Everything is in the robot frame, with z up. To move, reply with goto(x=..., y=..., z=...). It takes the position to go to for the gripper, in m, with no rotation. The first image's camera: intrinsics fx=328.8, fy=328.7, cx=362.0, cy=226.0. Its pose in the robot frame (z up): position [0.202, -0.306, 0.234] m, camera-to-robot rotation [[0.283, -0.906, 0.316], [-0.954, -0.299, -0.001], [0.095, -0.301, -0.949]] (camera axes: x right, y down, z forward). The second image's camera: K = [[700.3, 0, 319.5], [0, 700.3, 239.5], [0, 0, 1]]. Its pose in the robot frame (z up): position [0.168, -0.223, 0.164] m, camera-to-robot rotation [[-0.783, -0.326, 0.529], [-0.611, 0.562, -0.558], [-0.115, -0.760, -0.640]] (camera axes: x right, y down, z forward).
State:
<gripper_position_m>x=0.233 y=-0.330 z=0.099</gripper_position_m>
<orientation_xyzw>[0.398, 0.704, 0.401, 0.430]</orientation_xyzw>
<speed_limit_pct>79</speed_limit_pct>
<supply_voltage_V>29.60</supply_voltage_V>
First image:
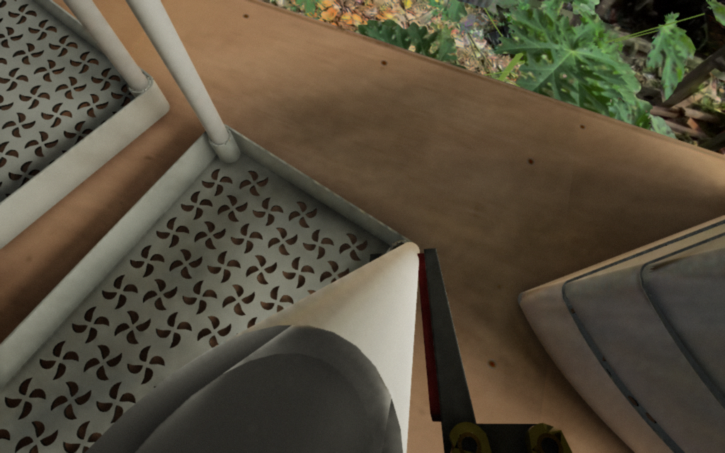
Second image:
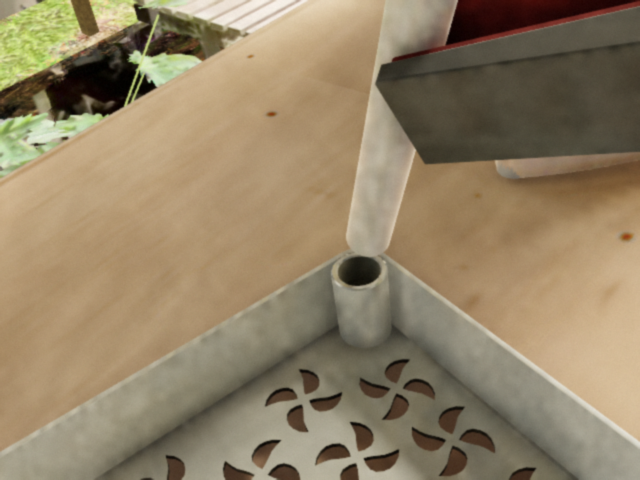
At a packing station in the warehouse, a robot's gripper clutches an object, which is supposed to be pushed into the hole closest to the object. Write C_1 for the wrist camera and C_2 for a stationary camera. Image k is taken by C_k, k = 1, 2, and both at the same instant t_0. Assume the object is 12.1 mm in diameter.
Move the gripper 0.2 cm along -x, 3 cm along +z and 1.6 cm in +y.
goto(x=0.231, y=-0.314, z=0.129)
